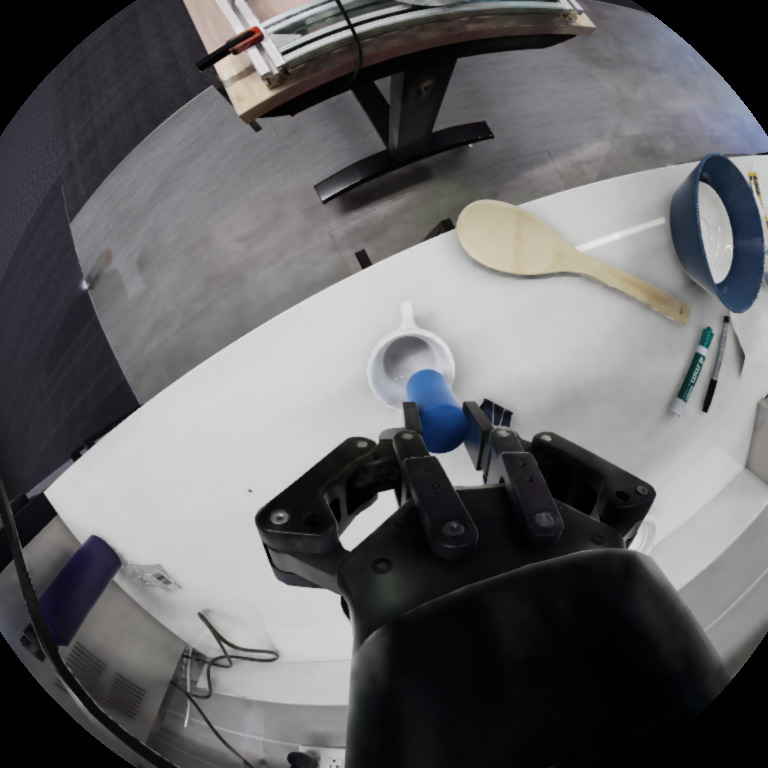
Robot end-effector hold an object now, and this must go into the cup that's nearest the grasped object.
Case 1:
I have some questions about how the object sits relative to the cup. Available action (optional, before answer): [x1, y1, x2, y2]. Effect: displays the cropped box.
[340, 300, 510, 470]
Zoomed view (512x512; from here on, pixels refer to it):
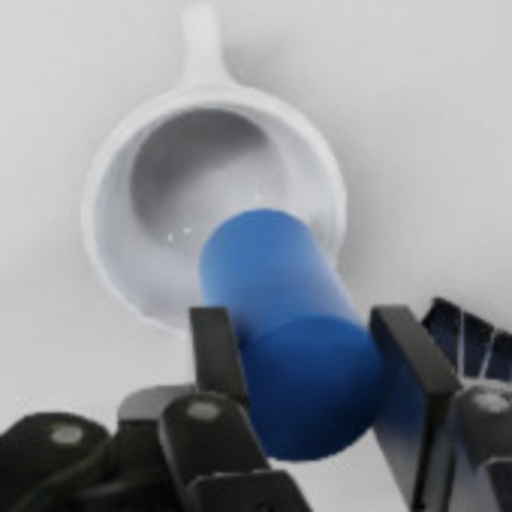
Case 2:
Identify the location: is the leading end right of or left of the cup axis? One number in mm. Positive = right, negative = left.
+7
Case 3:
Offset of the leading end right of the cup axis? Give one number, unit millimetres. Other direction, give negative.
+7
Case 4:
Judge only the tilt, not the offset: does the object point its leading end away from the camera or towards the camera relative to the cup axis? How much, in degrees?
towards, 1°
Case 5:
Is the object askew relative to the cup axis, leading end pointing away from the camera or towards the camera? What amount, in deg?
towards, 1°
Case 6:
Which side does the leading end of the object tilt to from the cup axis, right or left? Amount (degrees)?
0°
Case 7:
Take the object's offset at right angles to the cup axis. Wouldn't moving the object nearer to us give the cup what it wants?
Yes
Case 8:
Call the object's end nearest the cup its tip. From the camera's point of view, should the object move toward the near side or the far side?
Toward the near side.
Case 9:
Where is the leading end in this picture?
[261, 268]
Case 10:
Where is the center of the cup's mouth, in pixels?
[217, 224]
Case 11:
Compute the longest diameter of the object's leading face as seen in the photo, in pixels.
126 px
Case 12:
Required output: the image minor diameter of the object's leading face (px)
116 px
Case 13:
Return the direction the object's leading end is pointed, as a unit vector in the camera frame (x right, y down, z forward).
[-0.01, -0.34, 0.94]
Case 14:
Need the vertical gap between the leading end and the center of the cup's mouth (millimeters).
5 mm
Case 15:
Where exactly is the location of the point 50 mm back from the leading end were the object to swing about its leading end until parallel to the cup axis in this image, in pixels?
[293, 359]
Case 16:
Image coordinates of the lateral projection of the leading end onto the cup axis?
[219, 230]
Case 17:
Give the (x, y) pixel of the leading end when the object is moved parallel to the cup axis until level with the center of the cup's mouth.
[258, 260]
